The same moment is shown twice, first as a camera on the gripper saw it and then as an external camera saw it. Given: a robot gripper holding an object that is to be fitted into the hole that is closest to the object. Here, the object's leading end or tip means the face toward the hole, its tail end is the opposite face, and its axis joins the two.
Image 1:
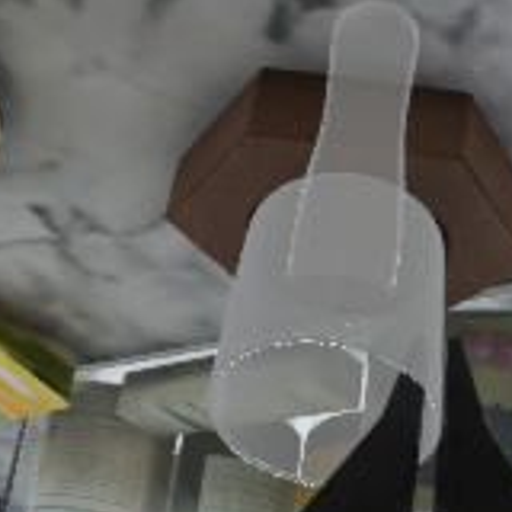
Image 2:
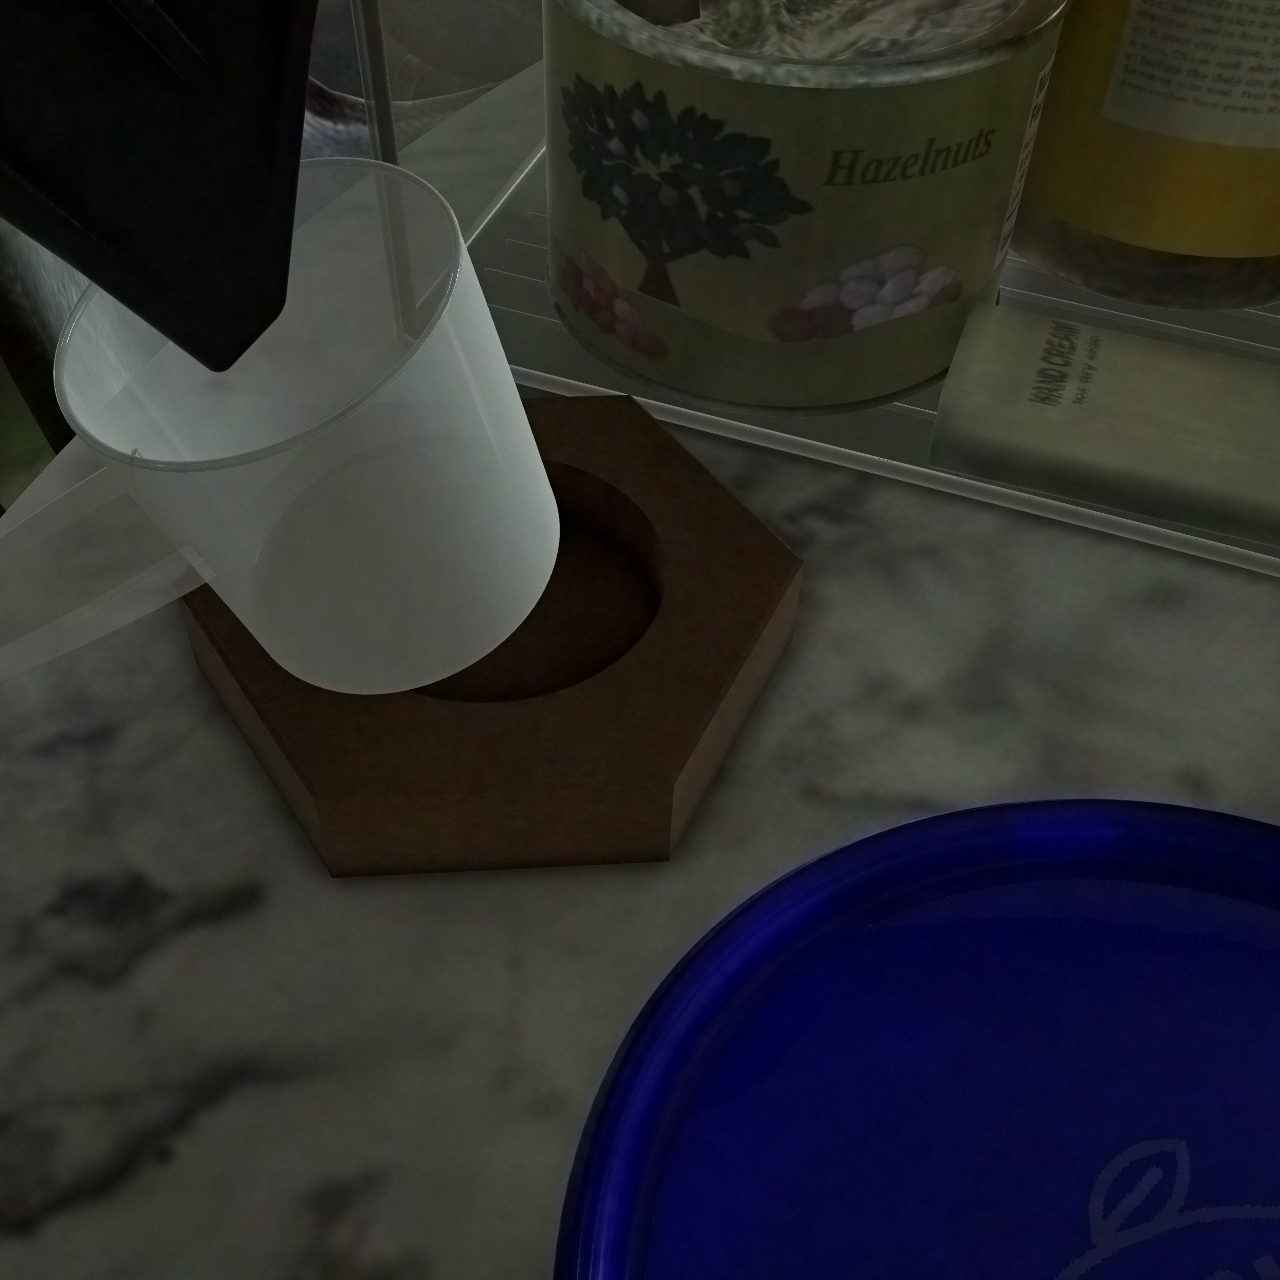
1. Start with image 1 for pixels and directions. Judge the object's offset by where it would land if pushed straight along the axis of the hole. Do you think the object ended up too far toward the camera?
Yes
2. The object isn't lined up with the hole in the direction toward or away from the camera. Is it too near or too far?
Too near
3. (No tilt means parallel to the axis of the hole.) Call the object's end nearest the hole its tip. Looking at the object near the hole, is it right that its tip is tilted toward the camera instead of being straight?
No
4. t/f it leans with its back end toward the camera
true
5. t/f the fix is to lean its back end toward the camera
false
